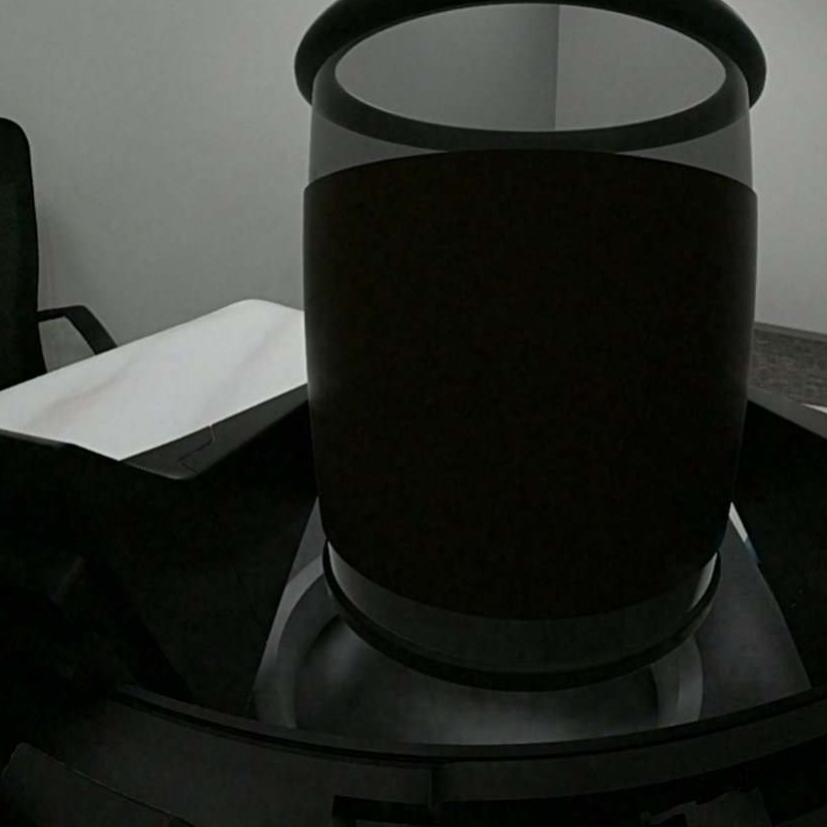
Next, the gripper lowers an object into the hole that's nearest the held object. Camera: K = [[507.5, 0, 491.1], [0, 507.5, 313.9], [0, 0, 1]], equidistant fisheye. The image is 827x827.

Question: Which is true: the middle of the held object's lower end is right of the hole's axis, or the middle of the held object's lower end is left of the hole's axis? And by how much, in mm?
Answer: right, 7.6 mm
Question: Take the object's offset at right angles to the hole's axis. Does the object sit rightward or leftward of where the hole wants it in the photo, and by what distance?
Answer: Rightward, 7.6 mm
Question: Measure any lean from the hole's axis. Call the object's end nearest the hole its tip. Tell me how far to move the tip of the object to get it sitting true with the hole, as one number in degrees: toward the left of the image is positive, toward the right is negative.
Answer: 2°
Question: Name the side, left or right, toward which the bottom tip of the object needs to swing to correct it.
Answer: left
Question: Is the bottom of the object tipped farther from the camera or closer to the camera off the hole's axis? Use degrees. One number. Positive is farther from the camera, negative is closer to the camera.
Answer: -13
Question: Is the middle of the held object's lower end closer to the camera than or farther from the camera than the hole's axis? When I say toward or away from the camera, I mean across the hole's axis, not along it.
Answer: farther
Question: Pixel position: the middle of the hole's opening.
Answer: [478, 648]
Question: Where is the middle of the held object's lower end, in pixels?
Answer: [522, 556]
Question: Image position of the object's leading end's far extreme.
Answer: [524, 482]
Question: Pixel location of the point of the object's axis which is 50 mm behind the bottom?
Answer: [528, 326]
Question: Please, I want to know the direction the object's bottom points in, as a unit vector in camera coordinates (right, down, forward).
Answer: [-0.01, 1.00, 0.07]
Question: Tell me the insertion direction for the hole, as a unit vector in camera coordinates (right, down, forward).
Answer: [-0.04, 0.95, 0.30]
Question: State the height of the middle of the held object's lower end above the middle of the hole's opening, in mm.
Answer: 15.0 mm
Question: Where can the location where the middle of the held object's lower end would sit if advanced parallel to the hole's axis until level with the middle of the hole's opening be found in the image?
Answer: [517, 600]
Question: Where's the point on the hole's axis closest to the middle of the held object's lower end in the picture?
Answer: [480, 605]
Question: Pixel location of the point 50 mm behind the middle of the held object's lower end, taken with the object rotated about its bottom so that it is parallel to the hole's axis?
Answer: [541, 340]
